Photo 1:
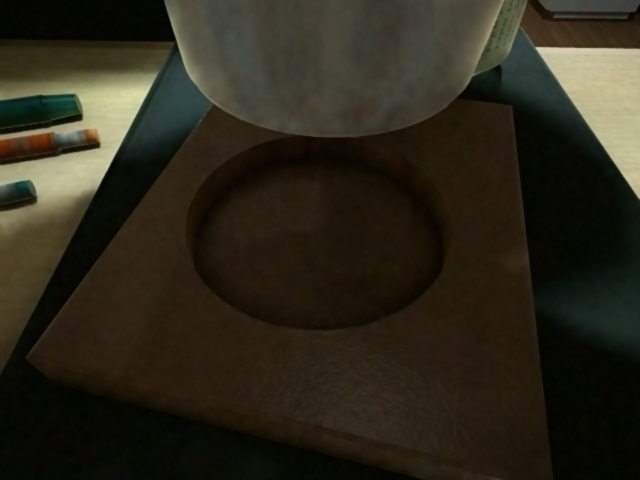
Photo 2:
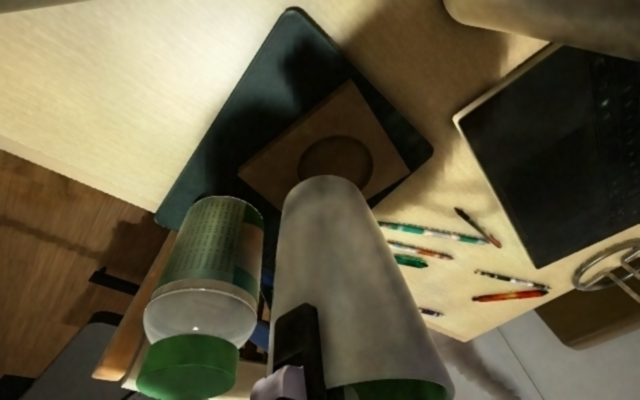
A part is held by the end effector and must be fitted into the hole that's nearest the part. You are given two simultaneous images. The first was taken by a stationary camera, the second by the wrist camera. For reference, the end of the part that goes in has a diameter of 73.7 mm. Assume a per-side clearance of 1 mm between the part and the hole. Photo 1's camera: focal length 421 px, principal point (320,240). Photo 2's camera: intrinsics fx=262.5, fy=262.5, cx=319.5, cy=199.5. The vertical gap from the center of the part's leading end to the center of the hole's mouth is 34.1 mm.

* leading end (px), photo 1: (328,60)
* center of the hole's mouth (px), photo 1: (318,212)
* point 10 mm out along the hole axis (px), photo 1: (319,186)
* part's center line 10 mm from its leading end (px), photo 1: (329,20)
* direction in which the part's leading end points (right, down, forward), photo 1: [-0.03, 0.65, 0.76]
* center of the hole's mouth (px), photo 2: (335,171)
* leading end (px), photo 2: (323,207)
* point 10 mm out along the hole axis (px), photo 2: (337,177)
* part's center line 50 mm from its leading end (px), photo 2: (331,248)
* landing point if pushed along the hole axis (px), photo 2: (319,186)
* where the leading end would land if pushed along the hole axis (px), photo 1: (325,163)

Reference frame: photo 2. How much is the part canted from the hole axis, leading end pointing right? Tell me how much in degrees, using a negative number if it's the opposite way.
0

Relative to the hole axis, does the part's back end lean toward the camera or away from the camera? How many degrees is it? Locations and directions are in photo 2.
toward, 1 degree

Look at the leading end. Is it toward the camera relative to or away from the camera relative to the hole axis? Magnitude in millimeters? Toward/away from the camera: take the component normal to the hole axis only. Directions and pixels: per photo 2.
away, 12 mm

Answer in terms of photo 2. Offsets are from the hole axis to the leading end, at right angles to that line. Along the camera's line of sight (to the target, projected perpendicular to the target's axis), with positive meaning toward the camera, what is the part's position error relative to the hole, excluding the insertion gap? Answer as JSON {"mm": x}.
{"mm": -12}

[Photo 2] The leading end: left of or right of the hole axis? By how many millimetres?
left, 19 mm

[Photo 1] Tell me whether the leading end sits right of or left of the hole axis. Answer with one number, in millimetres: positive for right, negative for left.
2

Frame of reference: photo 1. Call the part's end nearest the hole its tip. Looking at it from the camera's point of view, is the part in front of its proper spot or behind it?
behind

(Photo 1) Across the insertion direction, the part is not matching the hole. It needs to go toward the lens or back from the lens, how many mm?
Toward the lens, 22 mm.
